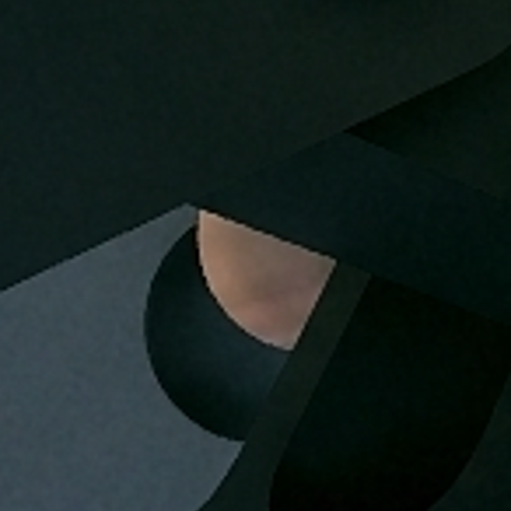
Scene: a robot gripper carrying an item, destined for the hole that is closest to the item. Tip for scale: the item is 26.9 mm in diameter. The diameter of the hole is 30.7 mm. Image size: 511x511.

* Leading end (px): (303, 239)
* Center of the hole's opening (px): (270, 320)
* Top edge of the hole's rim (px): (242, 202)
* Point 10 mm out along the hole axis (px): (297, 315)
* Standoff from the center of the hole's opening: 14.1 mm
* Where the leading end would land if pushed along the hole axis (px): (264, 251)
